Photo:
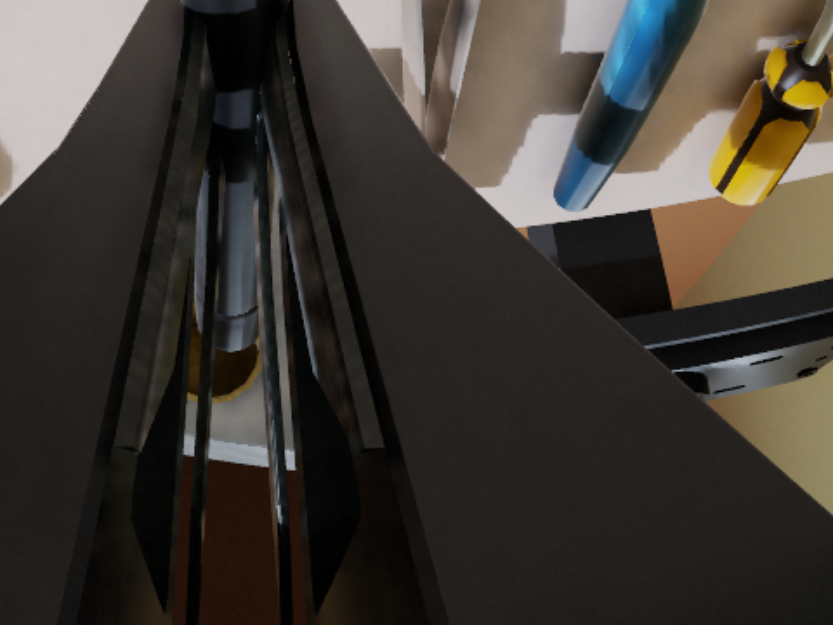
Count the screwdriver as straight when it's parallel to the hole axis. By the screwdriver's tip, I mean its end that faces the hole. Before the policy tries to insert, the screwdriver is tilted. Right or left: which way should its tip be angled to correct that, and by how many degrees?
Right, 4.5 degrees
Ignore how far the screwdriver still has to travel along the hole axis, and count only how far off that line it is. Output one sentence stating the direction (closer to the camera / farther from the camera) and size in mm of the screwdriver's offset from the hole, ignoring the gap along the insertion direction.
The screwdriver is 2 mm farther from the camera.
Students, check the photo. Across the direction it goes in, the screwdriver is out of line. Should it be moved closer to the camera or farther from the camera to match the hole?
Closer
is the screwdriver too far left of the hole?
no
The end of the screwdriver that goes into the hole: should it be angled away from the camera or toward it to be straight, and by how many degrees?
Away from the camera, 4.1°
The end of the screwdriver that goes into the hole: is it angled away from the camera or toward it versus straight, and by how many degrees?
Toward the camera, 4.1°
